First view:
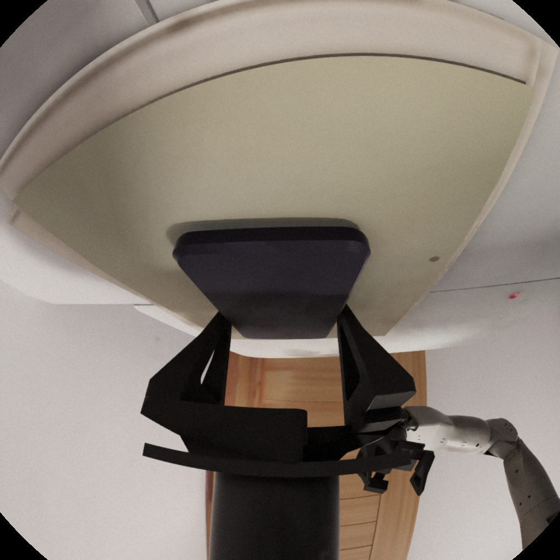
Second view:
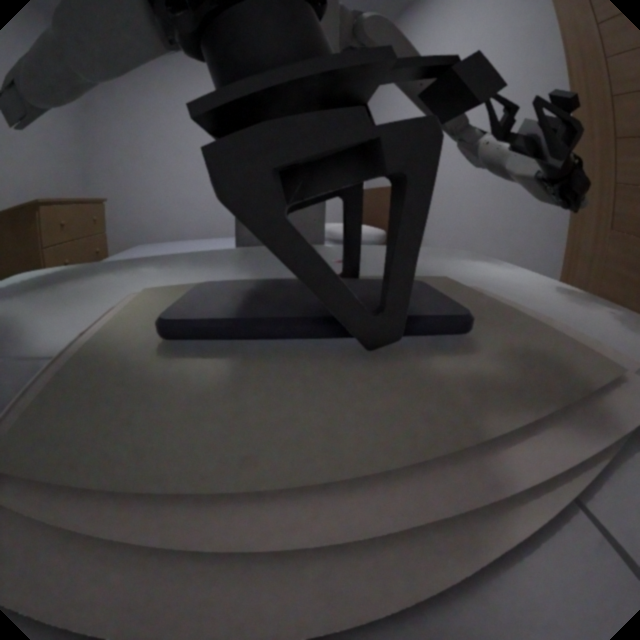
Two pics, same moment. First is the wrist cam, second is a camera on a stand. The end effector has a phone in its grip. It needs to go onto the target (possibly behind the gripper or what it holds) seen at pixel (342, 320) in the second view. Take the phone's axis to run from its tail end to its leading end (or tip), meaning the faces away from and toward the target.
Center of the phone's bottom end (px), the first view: (279, 299)
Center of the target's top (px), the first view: (277, 301)
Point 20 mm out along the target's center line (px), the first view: (275, 333)
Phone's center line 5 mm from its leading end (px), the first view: (279, 308)
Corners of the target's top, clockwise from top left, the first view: (10, 203), (539, 90), (385, 335), (226, 339)
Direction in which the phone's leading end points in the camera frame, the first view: [0.02, -0.91, 0.42]
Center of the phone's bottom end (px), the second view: (315, 311)
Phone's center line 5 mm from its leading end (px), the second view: (315, 302)
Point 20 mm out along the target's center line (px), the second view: (344, 279)
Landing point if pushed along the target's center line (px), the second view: (315, 318)
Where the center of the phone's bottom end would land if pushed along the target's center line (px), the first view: (280, 294)
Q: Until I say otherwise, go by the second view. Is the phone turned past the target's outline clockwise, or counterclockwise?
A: clockwise
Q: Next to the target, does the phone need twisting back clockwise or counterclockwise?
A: counterclockwise
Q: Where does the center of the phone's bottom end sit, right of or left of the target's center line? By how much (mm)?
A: 12.8 mm left
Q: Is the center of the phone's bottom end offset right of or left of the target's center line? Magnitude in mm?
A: 12.8 mm left
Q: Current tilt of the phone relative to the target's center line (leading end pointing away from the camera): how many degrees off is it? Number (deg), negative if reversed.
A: -1
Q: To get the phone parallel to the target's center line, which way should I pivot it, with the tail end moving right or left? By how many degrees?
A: 1 degree right
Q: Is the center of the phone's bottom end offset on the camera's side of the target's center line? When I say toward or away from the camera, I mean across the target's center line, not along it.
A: No
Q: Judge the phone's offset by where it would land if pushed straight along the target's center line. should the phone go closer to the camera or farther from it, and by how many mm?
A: closer to the camera, 1.2 mm
